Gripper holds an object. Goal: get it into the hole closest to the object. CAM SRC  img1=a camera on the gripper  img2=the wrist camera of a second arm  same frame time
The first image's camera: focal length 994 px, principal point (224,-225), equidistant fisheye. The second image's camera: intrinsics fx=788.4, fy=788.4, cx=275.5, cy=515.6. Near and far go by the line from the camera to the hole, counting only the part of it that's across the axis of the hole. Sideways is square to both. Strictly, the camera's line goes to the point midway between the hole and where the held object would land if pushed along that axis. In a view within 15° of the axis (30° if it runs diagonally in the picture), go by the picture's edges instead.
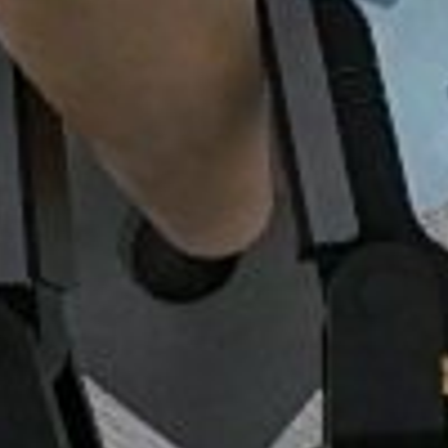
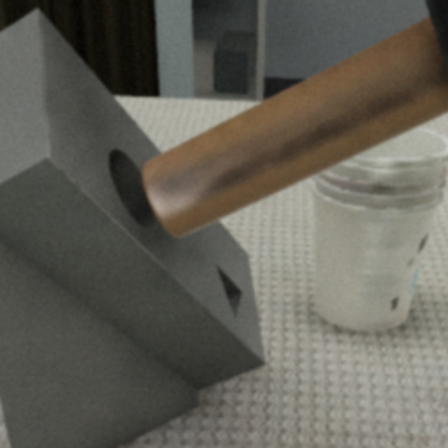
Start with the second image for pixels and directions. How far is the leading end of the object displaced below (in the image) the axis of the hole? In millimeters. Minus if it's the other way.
8.0

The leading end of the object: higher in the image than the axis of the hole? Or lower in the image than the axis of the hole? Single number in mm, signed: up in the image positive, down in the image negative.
-8.0

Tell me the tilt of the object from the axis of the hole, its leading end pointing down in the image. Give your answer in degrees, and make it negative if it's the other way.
0

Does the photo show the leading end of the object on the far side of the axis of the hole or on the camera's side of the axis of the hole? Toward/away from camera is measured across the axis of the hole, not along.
camera's side

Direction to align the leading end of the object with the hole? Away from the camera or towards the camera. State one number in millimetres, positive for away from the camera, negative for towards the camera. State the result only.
10.3
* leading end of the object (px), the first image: (212,200)
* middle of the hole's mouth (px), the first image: (179,243)
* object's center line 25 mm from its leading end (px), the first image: (204,182)
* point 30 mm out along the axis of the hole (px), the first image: (166,228)
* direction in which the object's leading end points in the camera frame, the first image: [0.06, 0.55, 0.83]
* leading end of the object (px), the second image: (161,201)
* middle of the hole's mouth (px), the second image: (133,190)
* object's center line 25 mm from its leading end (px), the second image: (219,173)
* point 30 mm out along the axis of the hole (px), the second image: (200,156)
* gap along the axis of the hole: 12.3 mm
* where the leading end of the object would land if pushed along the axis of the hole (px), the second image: (134,214)
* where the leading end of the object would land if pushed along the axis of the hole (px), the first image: (215,207)

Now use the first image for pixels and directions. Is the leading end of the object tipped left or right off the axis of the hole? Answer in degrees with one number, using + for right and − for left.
0
